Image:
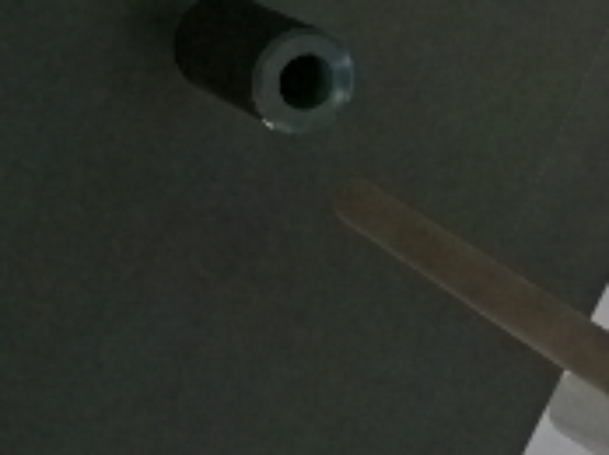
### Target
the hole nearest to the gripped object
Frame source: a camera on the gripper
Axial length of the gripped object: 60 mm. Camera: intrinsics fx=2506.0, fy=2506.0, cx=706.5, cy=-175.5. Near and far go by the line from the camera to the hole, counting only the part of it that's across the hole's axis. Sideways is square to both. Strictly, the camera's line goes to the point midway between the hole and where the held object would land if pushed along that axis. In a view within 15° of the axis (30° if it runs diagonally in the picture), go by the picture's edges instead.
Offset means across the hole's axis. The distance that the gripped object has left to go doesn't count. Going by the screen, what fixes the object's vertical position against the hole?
Bring it higher
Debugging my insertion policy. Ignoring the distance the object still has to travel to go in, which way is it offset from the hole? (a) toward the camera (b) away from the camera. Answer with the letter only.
a
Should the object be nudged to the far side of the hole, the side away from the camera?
Yes
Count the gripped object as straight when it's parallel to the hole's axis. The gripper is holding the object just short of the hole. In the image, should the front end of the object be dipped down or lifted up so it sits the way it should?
down
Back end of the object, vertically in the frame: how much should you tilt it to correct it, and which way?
2°, up
